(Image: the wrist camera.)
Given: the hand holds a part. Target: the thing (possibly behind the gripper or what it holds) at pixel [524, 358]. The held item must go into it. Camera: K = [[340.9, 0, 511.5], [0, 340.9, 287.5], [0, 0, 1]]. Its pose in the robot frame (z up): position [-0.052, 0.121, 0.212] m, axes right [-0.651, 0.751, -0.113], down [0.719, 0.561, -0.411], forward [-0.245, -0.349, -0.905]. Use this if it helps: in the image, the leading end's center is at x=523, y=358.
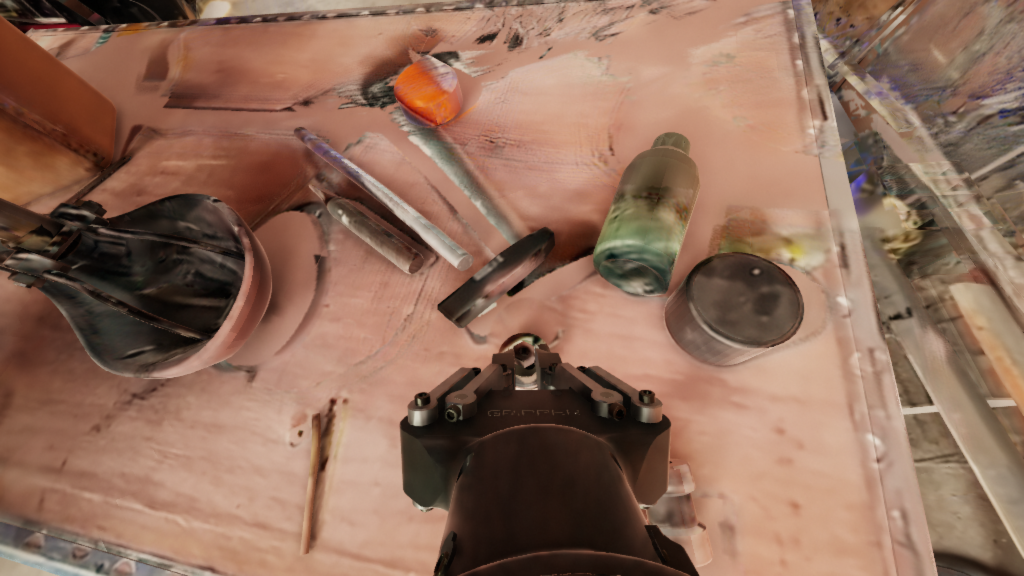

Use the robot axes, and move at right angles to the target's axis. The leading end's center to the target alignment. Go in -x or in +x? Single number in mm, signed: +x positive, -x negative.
0

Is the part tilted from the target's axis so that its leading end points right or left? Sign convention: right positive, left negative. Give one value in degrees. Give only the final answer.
-6

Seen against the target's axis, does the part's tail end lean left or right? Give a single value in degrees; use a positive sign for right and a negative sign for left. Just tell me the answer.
6

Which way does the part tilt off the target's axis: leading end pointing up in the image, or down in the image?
down

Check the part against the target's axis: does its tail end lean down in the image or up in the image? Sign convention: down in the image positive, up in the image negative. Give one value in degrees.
-15

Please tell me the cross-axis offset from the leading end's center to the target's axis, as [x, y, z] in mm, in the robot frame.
[-0.1, 0.0, 0.0]

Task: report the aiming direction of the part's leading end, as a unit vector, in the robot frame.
[0.26, 0.09, -0.96]

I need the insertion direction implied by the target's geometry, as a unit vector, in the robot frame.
[0.00, 0.00, -1.00]
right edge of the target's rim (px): x=542, y=358
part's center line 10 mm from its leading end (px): x=523, y=350
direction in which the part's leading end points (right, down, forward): [0.01, 0.63, 0.77]
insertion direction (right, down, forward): [0.11, 0.41, 0.90]
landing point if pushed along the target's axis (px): x=523, y=358
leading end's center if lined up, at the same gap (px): x=523, y=357
